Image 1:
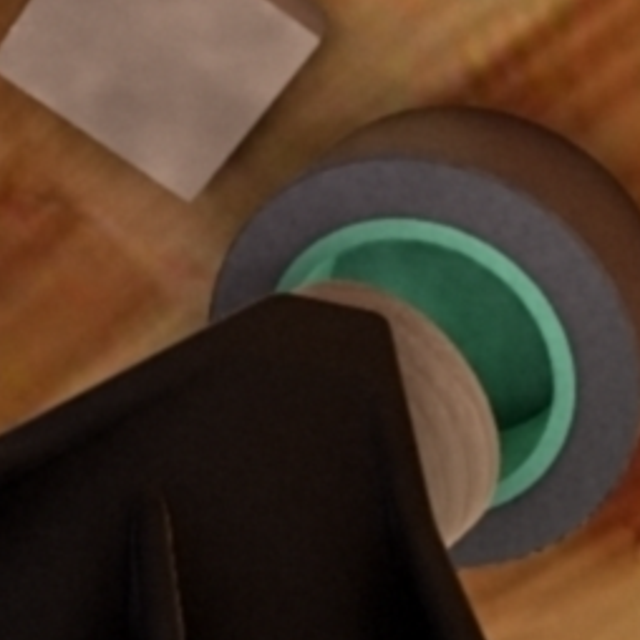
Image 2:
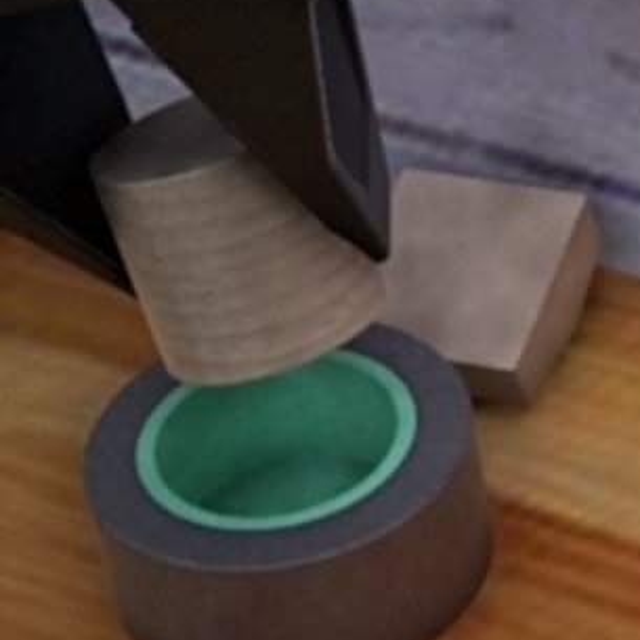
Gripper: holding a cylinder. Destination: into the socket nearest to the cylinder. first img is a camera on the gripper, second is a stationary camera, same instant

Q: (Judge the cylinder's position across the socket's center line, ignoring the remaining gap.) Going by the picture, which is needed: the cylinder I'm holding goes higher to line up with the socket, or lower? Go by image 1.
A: lower
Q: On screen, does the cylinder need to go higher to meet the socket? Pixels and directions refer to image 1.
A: No
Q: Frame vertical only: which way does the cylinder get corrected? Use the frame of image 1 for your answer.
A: Toward the bottom
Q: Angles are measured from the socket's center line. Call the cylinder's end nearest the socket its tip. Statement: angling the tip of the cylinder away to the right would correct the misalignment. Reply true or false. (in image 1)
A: false
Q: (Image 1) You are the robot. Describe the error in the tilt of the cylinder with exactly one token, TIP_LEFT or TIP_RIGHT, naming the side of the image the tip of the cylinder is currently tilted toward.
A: TIP_RIGHT
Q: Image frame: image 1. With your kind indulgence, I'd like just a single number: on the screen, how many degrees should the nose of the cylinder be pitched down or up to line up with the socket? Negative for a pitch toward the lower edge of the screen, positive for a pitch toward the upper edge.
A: -7°
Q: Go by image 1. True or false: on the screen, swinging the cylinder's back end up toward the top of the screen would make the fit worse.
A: False
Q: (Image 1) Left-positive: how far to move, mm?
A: 0.9 mm
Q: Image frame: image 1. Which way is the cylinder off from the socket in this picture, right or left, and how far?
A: Right, 0.9 mm
